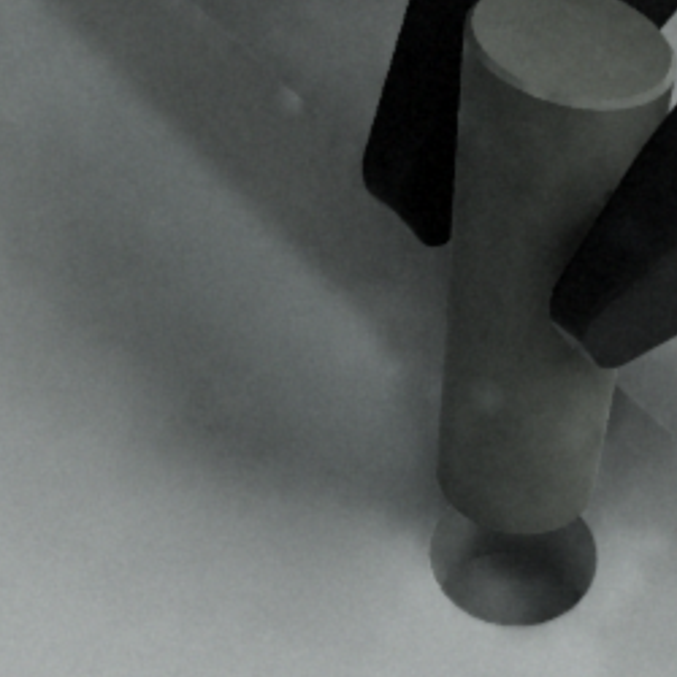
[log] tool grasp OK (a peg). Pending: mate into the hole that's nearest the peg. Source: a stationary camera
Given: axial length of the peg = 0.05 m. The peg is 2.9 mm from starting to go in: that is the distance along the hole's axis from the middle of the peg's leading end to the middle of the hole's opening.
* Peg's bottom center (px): (516,478)
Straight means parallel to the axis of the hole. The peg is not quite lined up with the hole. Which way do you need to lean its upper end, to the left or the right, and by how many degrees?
To the left, 3°
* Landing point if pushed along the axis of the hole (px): (515,493)
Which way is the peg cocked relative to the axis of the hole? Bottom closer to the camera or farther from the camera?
Closer
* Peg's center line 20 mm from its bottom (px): (535,332)
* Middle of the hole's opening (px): (514,553)
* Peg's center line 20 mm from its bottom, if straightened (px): (522,354)
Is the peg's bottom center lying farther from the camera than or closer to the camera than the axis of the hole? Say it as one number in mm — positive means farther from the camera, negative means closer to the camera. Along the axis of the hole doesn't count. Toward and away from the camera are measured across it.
+7
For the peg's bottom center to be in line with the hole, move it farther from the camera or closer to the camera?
Closer
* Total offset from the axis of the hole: 7 mm
